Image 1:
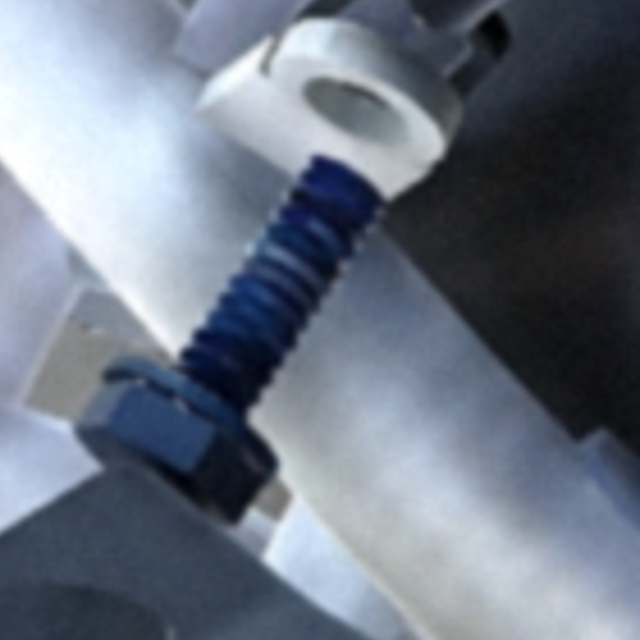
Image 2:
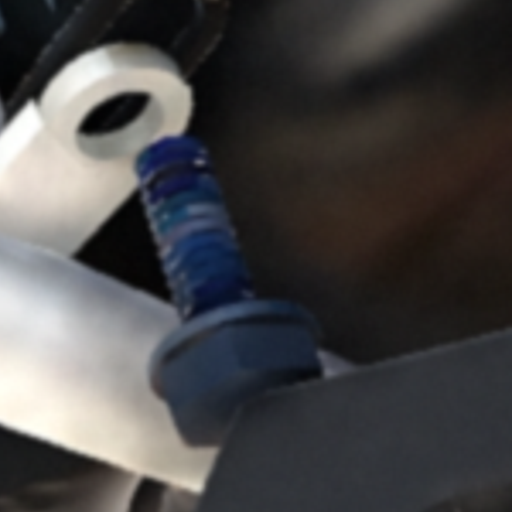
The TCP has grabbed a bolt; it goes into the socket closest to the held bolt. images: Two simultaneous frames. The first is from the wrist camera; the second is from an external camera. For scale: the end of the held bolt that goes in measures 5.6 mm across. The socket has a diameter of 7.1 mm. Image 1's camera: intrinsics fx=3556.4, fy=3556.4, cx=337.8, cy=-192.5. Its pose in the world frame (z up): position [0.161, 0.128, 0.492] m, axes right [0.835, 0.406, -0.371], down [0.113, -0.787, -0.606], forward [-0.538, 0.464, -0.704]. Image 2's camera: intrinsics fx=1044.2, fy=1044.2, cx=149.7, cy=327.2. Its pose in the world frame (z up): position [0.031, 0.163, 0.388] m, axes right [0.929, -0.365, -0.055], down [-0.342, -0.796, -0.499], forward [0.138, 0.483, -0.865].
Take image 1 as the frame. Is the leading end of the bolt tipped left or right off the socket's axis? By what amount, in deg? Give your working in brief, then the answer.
Leading end at (347, 183)
20 mm back along its center line: (168, 455)
If it were straight, that would be at (205, 468)
The difference has a component of 39.7 px left
At about 17.2 px/mm, that's 39.7 / 17.2 = 2.3 mm
Its back end leans asin(2.3 / 20) = 7° that way, so its leading end points right
So: Right, 7 deg

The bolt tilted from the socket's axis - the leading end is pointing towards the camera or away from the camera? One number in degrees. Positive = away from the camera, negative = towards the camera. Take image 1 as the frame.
-5

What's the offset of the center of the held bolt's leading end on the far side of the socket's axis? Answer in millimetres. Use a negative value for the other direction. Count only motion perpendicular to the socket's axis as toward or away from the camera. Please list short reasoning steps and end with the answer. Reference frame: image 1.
Image 1: leading end at (347, 183), socket at (356, 111)
Image 2: leading end at (170, 161), socket at (121, 126)
Let g be the gap along the axis, d the offset away from image 1's camera, and s the offset to the right in image 1
s ≈ 1.5 mm
In image 1 it looks 4.1 mm out along the axis: 0.91 g + 0.41 d = 4.1
In image 2 it looks 2.2 mm across the axis (right is positive): -0.74 d + 0.67 s = 2.2
Solving: g = 5.2 mm, d = -1.6 mm
So: -1.6
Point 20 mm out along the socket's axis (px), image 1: (217, 388)
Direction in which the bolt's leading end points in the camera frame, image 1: [0.53, -0.75, 0.40]
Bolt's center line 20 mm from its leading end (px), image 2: (243, 388)
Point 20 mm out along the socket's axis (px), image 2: (223, 328)
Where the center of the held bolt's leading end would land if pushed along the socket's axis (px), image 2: (145, 114)
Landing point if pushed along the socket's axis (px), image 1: (382, 113)
